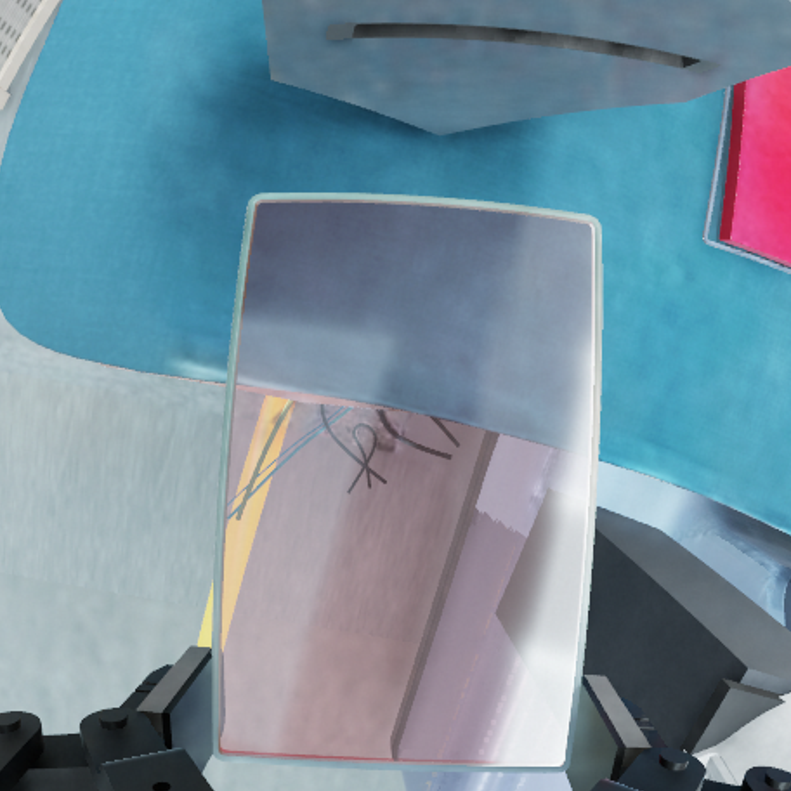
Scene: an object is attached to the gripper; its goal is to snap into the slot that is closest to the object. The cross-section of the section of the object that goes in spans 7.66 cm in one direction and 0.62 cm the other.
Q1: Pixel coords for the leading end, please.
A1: [424, 198]
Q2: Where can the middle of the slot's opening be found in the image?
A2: [537, 38]
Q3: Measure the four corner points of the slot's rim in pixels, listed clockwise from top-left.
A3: [355, 24], [702, 60], [684, 68], [351, 37]
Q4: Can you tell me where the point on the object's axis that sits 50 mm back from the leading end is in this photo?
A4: [410, 422]
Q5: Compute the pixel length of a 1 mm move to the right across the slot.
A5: 4.6
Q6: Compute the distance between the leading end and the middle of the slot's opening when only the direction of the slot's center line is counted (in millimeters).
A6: 39.1 mm
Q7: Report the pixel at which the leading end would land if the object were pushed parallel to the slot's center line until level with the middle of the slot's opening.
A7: [414, 36]
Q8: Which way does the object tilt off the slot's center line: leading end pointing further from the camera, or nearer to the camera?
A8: Further
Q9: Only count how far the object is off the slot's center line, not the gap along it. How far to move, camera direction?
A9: 3.4 mm away from the camera.
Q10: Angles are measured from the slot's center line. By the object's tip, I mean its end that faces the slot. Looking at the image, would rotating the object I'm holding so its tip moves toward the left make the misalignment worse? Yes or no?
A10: No
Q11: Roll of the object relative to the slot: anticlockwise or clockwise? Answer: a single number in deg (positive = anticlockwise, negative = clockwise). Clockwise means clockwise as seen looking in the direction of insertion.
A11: 9
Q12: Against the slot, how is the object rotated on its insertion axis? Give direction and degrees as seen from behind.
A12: Anticlockwise 9°
